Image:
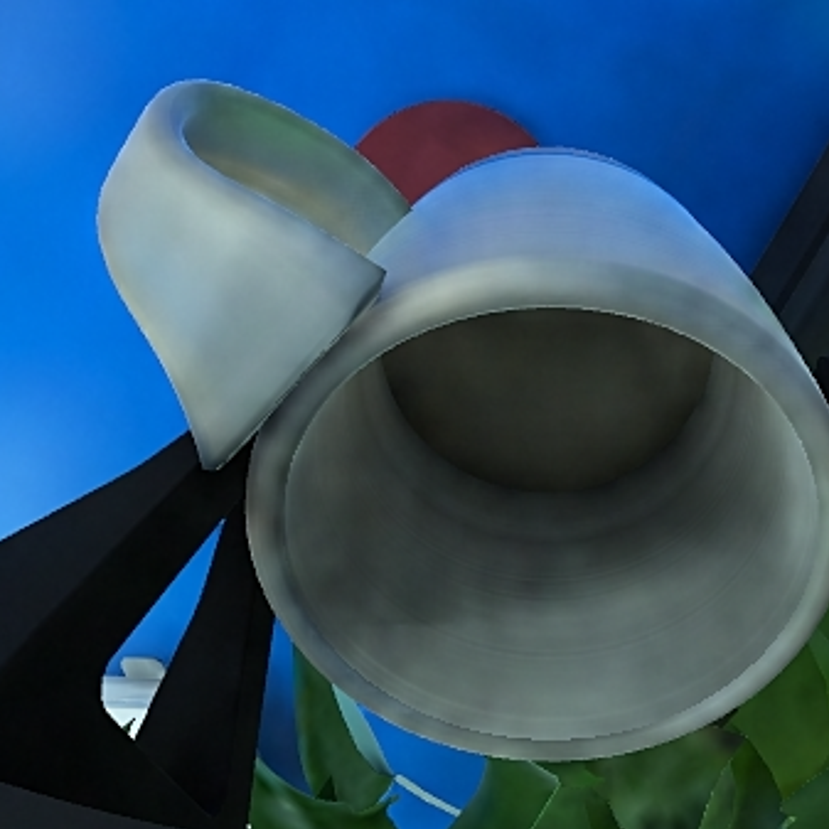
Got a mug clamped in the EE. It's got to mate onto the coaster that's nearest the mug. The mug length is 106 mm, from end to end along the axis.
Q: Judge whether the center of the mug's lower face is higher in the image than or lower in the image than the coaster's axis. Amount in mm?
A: lower, 6.5 mm

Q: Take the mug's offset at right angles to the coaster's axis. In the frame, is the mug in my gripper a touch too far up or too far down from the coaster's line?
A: down

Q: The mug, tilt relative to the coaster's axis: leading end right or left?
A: right

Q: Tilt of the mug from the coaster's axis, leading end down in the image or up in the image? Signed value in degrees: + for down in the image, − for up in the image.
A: -1

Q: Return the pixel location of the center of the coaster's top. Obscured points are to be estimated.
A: (447, 216)

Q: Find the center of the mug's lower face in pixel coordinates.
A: (547, 318)

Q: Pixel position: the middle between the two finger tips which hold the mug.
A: (549, 405)

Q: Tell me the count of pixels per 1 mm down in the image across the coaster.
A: 2.6

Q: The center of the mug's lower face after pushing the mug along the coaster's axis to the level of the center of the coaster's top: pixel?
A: (507, 232)

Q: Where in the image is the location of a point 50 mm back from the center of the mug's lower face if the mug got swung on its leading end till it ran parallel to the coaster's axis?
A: (583, 395)
